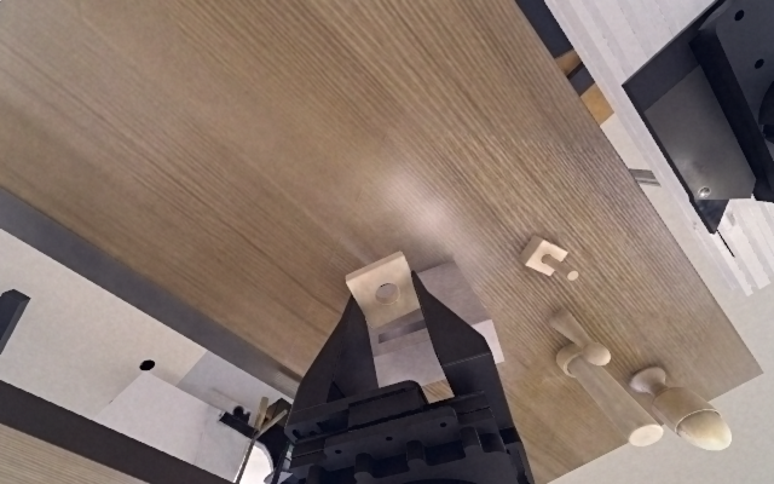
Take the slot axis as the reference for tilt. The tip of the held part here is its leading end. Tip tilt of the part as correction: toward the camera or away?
As correction, the tip should be tilted 4° toward the camera.
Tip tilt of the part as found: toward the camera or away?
As found, the tip is tilted 4° away from the camera.
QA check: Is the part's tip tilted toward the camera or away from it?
The tip is tilted 4° away from the camera.
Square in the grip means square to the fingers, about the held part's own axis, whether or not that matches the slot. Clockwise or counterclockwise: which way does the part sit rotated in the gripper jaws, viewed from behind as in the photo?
Counterclockwise
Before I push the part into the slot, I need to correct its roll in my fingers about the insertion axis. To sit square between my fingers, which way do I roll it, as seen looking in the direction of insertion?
Clockwise
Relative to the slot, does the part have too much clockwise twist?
No.
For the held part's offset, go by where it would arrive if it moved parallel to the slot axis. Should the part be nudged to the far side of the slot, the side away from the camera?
No
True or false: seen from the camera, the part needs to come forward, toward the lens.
True
